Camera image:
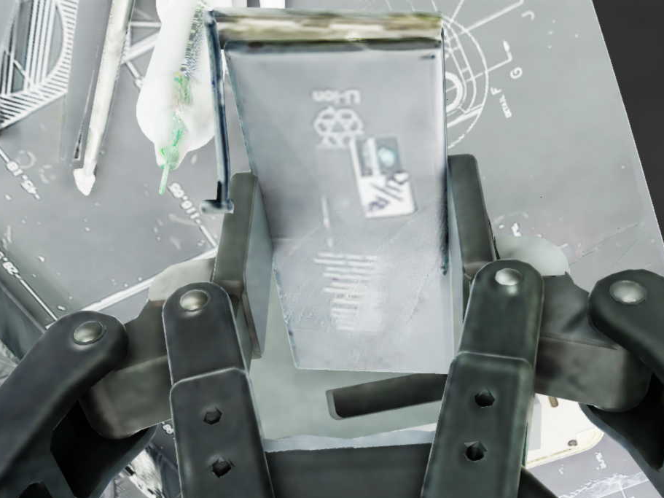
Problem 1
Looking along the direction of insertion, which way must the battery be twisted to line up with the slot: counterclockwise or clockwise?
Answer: counterclockwise
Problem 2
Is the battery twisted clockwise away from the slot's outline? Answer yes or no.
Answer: Yes
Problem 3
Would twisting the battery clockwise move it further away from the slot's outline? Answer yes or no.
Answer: Yes
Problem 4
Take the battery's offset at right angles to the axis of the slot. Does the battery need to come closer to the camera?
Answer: No.
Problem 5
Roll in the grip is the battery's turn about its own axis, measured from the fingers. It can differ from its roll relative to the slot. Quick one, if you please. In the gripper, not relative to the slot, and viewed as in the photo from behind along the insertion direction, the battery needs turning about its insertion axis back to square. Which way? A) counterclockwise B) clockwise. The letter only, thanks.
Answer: A
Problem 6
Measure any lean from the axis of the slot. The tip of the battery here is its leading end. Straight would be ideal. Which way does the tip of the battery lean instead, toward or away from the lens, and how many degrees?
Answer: Away from the lens, 8°
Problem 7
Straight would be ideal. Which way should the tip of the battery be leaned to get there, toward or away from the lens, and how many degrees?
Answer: Toward the lens, 8°
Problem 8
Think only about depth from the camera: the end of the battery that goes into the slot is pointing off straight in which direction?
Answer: Away from the camera
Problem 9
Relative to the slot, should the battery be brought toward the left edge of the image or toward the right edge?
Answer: It should be brought toward the right edge.
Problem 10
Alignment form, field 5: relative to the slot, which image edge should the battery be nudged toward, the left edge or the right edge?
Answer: Right edge
